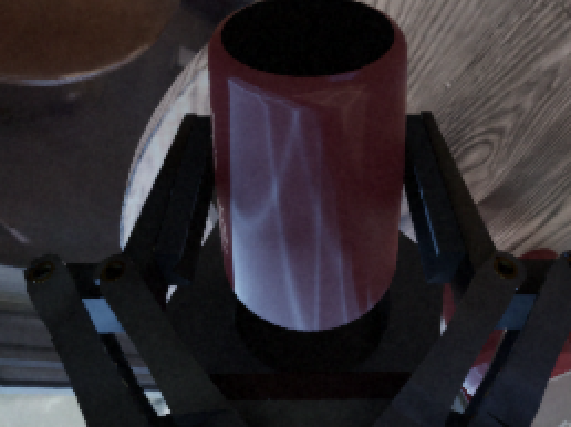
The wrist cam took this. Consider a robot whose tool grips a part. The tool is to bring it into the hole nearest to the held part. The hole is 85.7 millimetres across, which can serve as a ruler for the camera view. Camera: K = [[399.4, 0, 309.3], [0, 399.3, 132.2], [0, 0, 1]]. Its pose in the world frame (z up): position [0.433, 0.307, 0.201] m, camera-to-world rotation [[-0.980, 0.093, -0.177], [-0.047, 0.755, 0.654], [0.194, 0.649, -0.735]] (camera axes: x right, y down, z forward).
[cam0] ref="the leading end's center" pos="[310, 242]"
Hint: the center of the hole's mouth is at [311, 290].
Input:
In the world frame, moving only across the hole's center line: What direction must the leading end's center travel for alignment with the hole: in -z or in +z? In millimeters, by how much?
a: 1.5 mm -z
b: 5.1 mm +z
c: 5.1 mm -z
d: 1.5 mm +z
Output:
b

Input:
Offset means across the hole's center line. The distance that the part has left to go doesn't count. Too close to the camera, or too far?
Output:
Too far.

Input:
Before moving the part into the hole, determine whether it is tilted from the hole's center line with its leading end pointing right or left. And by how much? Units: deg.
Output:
Right, 3°

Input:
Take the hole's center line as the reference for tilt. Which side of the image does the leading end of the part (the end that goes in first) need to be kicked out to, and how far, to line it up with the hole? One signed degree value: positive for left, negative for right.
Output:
3°

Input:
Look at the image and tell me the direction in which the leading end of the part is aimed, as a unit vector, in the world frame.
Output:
[-0.06, 1.00, 0.00]

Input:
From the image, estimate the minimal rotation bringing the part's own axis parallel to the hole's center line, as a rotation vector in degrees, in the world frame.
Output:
[0, 0, -3]

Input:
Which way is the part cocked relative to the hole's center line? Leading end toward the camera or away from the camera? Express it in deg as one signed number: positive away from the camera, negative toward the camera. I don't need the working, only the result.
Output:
1

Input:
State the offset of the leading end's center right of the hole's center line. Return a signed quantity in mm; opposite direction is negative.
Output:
-2.7

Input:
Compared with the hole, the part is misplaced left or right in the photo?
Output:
Left

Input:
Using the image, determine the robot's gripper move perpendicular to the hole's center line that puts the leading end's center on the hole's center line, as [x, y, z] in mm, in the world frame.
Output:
[-1.4, 0.0, 5.1]
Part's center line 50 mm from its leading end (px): [308, 172]
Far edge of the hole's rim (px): [316, 225]
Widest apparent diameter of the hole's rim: 160 px
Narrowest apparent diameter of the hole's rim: 153 px
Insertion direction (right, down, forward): [-0.05, 0.75, 0.65]
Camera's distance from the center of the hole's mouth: 23.3 cm
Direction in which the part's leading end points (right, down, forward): [0.01, 0.75, 0.66]
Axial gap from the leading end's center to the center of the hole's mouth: 38.1 mm
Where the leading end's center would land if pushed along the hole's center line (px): [306, 282]
